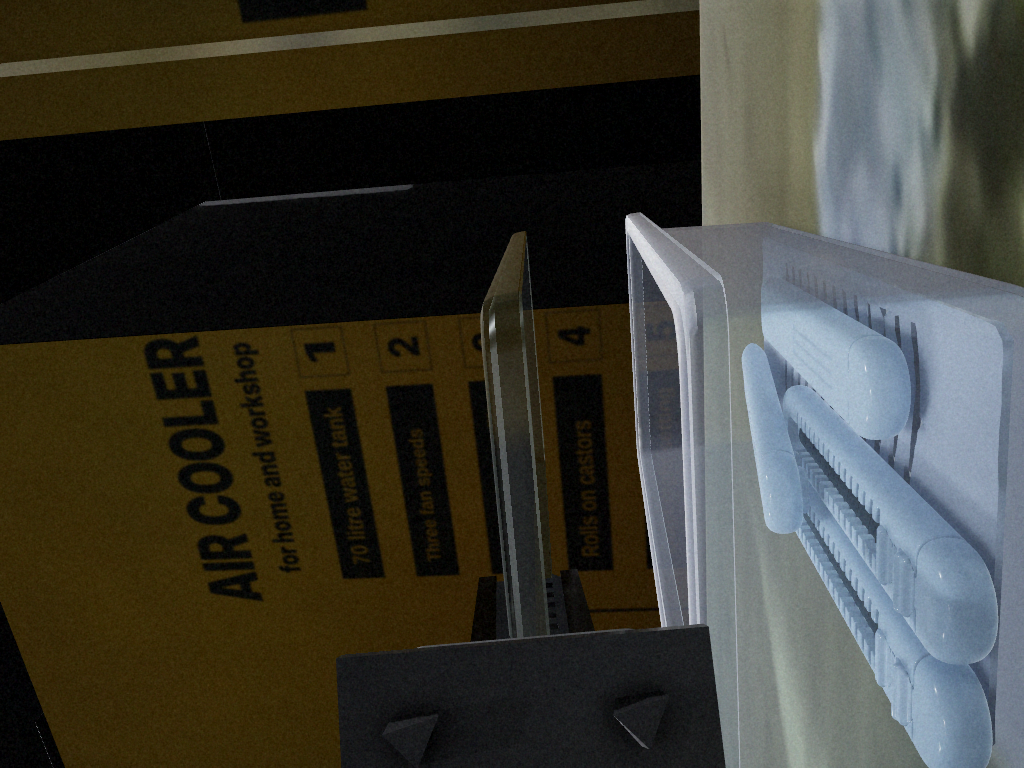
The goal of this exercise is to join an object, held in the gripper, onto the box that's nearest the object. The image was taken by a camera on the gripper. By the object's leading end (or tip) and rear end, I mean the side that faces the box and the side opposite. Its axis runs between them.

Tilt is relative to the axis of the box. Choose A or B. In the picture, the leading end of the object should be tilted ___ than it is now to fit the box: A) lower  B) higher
A
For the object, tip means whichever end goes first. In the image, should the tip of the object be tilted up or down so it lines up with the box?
down
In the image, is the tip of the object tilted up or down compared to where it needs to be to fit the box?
up
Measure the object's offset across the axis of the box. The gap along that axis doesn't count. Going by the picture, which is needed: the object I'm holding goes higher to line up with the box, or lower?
lower
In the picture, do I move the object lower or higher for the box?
Move it lower in the picture.
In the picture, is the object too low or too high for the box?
It's too high in the picture.
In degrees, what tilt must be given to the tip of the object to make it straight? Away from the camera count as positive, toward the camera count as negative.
-4.2°
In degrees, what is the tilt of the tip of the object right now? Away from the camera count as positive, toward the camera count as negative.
+4.2°
